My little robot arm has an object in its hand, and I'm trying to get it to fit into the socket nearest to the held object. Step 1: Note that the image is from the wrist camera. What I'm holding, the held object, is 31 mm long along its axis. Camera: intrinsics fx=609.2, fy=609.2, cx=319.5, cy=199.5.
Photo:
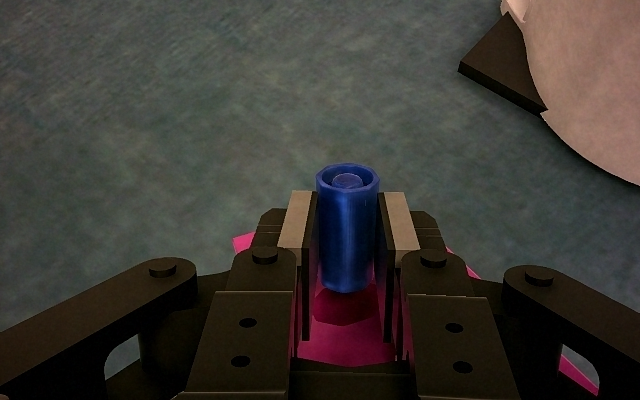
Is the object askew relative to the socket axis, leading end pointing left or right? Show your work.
Leading end at (345, 276)
30 mm back along its center line: (347, 180)
If it were straight, that would be at (325, 178)
The difference has a component of 21.1 px right
At about 3.91 px/mm, that's 21.1 / 3.91 = 5.4 mm
Its back end leans asin(5.4 / 30) = 10° that way, so its leading end points left
So: Left

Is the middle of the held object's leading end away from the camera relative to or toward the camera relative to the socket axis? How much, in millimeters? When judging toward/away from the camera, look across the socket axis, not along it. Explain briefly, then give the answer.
Leading end at (345, 276), socket at (346, 302)
Gap along the axis ≈ 3.8 mm
Pushed straight in, it lands at (347, 287)
Its miss has a component of 13.7 px away from the camera
Scale that way ≈ 2.04 px/mm
Offset = 13.7 / 2.04 = 6.7 mm
So: 6.7 mm away

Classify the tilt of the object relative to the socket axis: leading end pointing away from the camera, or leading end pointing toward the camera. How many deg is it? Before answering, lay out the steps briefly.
If it were straight, the object would be seen about 58° from end-on
It's seen about 54° from end-on
Its back end leans 58 - 54 = 4° toward the camera, so its leading end points away from the camera
So: 4° away

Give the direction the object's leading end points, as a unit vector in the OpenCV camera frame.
[0.00, 0.87, 0.48]

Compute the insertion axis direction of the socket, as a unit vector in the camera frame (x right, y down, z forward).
[0.19, 0.89, 0.41]

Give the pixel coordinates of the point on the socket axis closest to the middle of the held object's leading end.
(344, 290)
